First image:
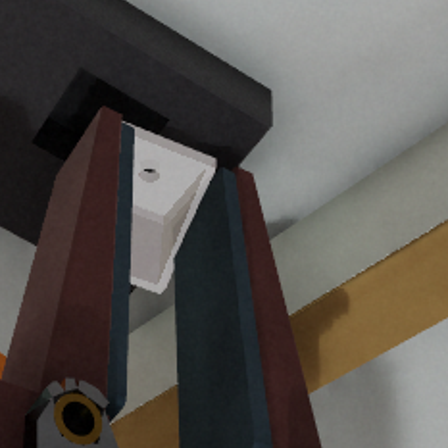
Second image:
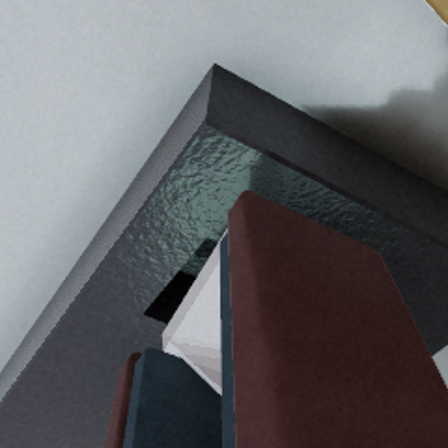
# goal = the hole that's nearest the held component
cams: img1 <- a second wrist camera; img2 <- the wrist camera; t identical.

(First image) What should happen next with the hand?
Tilt the held component's rear end 6 degrees to the left and 13 degrees toward the viewer, pivoting on its leading end. Twist it 4 degrees clockwise, as seen from its rear end. Shift the held component 11.9 mm to the left and 1.6 mm toward the viewer. Then guide it straight in.
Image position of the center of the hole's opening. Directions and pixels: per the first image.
x=98, y=131
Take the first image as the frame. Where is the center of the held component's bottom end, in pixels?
x=146, y=171
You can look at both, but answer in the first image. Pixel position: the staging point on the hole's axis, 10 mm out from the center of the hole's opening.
x=89, y=157
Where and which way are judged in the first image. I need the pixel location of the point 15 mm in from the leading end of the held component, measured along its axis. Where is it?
x=139, y=230
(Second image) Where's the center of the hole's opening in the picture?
x=233, y=303
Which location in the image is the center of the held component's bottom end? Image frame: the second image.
x=262, y=296
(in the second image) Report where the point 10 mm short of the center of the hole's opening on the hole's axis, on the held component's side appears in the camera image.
x=230, y=361
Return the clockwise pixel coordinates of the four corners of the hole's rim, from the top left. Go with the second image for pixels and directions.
x=207, y=237, x=328, y=292, x=255, y=359, x=142, y=314
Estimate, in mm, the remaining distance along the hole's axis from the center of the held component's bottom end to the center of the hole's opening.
7.1 mm
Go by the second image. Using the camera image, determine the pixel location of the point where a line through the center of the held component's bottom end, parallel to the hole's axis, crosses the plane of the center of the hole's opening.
x=262, y=257
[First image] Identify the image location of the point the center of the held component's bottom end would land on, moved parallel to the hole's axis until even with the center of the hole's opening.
x=150, y=152
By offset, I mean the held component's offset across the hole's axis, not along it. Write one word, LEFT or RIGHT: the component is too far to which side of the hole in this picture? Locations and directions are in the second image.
RIGHT
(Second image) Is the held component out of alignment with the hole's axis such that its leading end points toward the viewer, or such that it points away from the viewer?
Away
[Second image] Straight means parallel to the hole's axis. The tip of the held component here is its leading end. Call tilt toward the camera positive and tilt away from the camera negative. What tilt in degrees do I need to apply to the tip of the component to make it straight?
+2°
